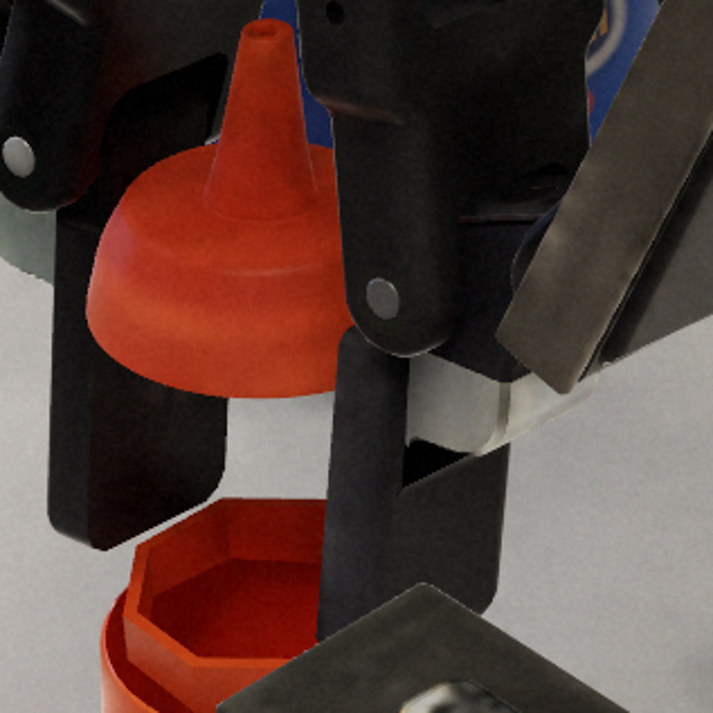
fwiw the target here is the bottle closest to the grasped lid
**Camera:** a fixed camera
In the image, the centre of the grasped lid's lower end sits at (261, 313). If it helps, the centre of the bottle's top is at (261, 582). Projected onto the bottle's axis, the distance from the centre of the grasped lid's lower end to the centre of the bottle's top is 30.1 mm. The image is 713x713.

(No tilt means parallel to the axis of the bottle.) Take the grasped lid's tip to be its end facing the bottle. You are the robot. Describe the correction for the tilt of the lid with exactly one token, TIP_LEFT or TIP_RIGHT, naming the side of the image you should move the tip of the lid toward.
TIP_RIGHT
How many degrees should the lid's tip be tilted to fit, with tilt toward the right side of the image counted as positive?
3.1°
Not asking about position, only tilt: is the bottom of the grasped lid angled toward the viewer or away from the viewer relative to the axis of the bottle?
toward
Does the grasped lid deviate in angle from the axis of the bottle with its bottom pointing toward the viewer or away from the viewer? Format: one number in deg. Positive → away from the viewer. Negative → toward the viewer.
-7.0
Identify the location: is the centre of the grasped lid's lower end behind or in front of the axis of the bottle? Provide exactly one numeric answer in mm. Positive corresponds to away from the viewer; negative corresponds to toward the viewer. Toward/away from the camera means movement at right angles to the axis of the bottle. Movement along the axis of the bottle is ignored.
6
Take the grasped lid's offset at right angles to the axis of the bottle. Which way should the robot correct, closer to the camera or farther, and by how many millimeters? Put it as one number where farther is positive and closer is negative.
-6 mm
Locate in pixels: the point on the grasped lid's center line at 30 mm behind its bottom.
(252, 49)
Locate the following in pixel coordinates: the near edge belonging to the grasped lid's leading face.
(271, 402)
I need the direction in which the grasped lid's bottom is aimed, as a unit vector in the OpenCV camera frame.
[0.02, 0.84, 0.54]
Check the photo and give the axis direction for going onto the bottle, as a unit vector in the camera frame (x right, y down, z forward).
[0.07, 0.77, 0.64]
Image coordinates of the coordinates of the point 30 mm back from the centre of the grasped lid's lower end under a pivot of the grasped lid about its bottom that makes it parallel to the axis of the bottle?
(238, 70)
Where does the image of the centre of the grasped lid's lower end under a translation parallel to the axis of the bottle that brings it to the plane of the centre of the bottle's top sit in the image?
(284, 544)
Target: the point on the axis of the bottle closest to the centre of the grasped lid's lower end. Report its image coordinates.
(238, 350)
